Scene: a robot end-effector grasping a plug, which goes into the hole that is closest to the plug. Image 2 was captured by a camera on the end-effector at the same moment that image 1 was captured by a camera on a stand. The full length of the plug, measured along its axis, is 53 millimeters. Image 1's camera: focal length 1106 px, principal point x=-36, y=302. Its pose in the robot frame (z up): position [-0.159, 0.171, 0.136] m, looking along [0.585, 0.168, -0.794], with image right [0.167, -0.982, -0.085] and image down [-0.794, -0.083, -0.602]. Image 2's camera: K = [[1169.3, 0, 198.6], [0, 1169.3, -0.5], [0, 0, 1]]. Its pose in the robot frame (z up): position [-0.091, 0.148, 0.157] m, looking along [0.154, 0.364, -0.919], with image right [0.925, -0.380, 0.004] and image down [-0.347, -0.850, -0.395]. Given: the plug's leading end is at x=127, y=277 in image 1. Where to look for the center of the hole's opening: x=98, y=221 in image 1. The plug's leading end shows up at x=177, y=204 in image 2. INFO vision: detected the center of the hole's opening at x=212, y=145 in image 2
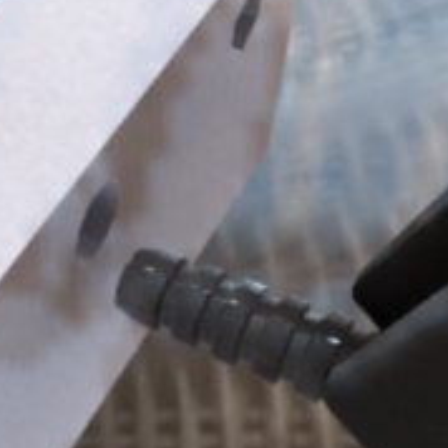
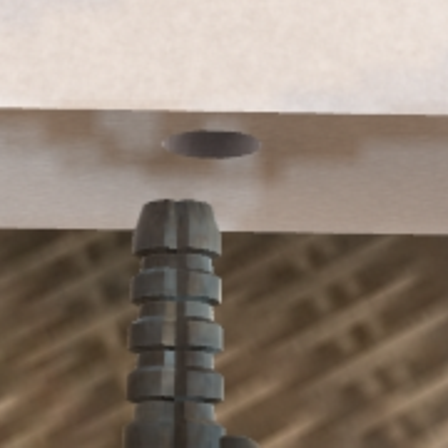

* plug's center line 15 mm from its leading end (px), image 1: x=255, y=329
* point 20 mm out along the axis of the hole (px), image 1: x=266, y=289
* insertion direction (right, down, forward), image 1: [-0.84, -0.39, 0.38]
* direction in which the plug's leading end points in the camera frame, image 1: [-0.84, -0.38, 0.39]
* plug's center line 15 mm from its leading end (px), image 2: x=175, y=357
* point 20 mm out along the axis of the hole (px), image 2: x=210, y=348
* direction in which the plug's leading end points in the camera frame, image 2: [0.01, -0.91, 0.41]
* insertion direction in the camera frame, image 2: [0.01, -0.92, 0.40]
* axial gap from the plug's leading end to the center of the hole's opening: 5.6 mm
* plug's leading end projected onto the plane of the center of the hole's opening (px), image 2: x=178, y=152
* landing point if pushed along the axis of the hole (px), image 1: x=82, y=258
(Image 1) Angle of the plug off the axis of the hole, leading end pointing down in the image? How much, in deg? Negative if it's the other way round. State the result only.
1
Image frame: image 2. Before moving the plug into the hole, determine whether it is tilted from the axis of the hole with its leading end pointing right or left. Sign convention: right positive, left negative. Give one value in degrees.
0
